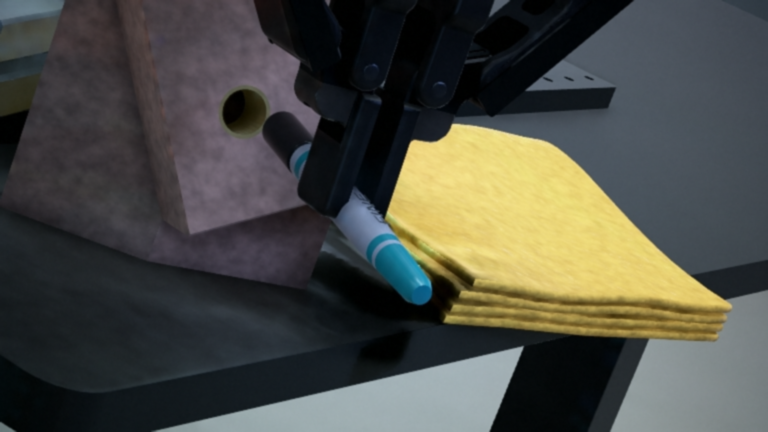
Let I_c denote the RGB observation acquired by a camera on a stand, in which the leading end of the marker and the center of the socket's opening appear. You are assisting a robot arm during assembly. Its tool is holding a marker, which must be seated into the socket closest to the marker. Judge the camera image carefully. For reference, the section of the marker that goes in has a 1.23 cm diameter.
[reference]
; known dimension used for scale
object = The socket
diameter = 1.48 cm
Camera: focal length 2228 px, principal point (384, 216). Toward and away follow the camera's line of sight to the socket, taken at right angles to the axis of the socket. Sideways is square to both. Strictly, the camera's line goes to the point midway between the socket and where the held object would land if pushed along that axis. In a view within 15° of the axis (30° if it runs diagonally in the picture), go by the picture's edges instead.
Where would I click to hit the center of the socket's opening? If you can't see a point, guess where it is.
(244, 112)
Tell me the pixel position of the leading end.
(279, 127)
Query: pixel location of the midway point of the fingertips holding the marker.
(338, 210)
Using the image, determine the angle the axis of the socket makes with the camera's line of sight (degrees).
19.2°
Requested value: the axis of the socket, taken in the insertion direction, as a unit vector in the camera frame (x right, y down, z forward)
[-0.36, -0.18, 0.92]
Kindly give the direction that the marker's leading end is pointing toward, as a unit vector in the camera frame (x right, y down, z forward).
[-0.38, -0.43, 0.82]
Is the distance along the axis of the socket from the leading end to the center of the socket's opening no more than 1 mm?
No
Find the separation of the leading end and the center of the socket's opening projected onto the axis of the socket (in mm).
22 mm
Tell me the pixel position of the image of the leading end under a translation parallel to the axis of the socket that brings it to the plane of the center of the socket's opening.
(257, 117)
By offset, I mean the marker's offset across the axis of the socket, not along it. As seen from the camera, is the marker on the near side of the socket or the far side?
far
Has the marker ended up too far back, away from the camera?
Yes
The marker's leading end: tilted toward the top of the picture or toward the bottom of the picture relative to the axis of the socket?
Up
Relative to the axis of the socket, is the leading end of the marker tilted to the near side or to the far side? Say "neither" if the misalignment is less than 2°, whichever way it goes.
Near side
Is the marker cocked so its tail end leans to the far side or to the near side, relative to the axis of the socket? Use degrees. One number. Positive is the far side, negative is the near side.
8.8
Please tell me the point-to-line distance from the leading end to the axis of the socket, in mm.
5 mm
